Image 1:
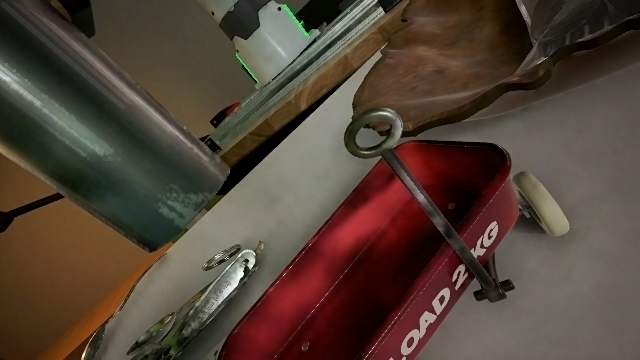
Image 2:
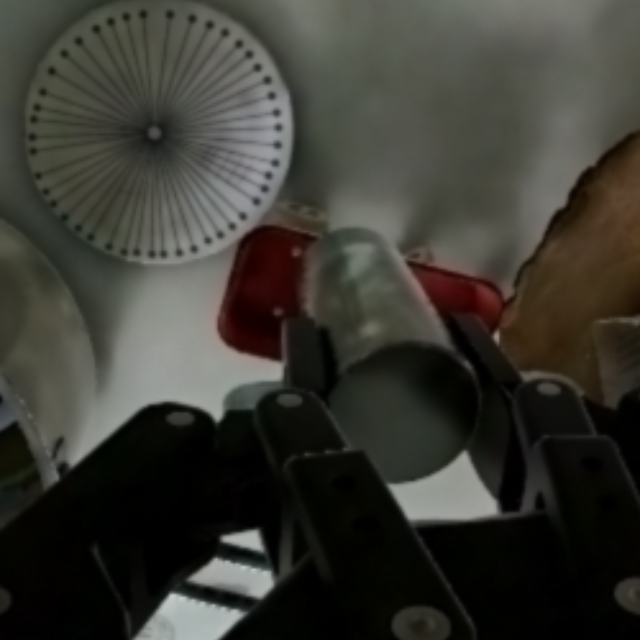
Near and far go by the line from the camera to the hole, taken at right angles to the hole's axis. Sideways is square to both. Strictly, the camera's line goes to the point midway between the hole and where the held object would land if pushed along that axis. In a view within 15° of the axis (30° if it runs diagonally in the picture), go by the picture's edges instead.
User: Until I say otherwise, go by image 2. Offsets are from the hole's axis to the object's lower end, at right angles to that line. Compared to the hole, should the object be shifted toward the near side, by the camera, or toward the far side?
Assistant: Toward the far side, 30 mm.

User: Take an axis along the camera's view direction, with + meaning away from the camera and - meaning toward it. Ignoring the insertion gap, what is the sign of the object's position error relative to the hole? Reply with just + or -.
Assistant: -
